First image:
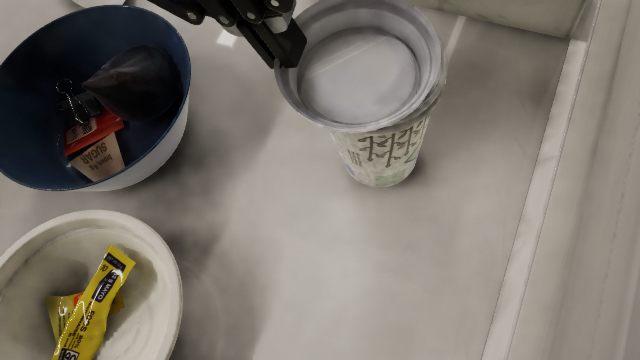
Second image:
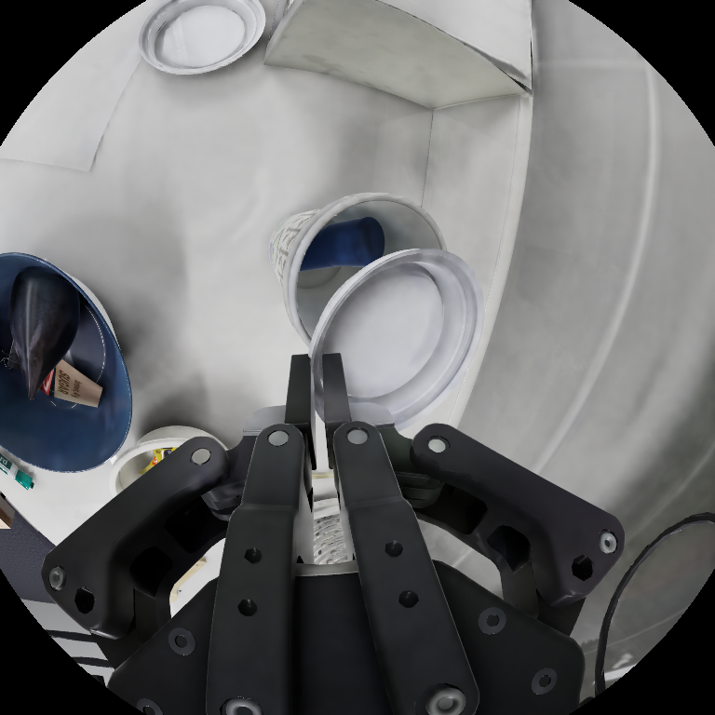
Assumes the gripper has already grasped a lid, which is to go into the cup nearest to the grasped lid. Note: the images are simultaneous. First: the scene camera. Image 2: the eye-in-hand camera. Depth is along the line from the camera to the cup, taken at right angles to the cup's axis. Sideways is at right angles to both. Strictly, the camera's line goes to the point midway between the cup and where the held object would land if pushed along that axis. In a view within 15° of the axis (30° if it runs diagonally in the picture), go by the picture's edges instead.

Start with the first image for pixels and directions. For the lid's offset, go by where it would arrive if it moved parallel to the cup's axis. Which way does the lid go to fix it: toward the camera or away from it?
Away from the camera, 17.6 mm.
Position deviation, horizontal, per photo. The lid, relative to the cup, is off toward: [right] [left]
Left
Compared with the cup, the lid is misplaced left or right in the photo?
Left
